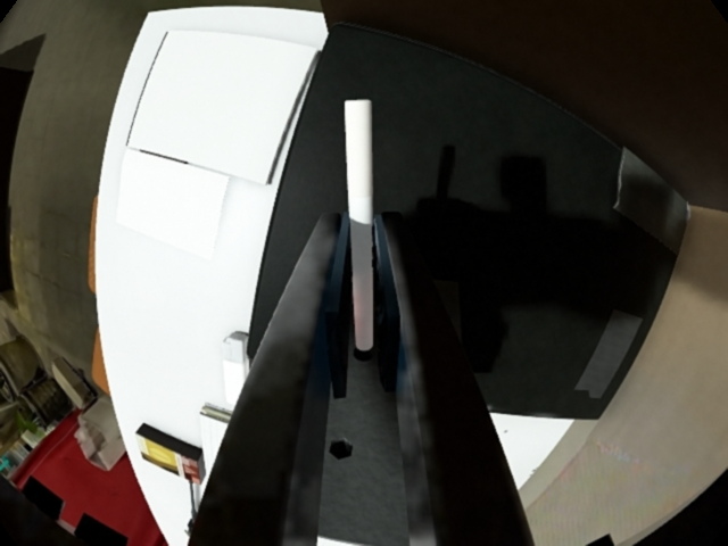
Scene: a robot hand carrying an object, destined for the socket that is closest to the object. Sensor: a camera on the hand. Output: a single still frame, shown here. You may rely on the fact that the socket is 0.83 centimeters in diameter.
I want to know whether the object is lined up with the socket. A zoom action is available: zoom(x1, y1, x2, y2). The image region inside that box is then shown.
zoom(310, 270, 430, 390)
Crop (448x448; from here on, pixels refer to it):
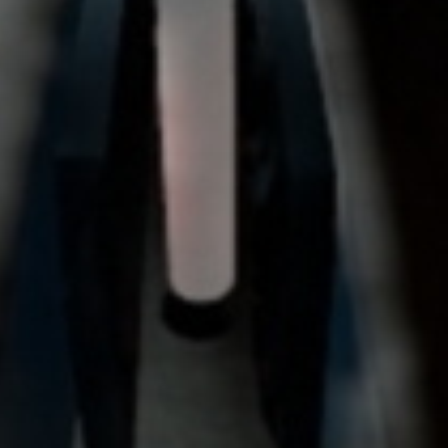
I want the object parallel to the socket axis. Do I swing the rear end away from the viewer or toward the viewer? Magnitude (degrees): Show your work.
Leading end at [202, 280]
30 mm back along its center line: [195, 57]
If it were straight, that would be at [198, 70]
The difference has a component of 13.9 px away from the viewer
At about 7.33 px/mm, that's 13.9 / 7.33 = 1.9 mm
Its rear end leans asin(1.9 / 30) = 4° that way, so its leading end points toward the viewer
So: 4 degrees toward
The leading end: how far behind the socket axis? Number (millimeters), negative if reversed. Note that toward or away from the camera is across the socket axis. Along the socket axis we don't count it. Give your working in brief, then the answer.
Leading end at [202, 280], socket at [199, 309]
Gap along the axis ≈ 2.3 mm
Pushed straight in, it lands at [202, 293]
Its miss has a component of 15.9 px away from the viewer
Scale that way ≈ 7.32 px/mm
Offset = 15.9 / 7.32 = 2.2 mm
So: +2.2
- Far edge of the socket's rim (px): [198, 278]
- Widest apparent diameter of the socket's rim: 79 px
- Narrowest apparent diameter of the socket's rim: 62 px
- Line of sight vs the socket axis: 37 degrees
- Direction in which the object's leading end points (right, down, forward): [0.02, 0.82, 0.57]
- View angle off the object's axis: 42 degrees
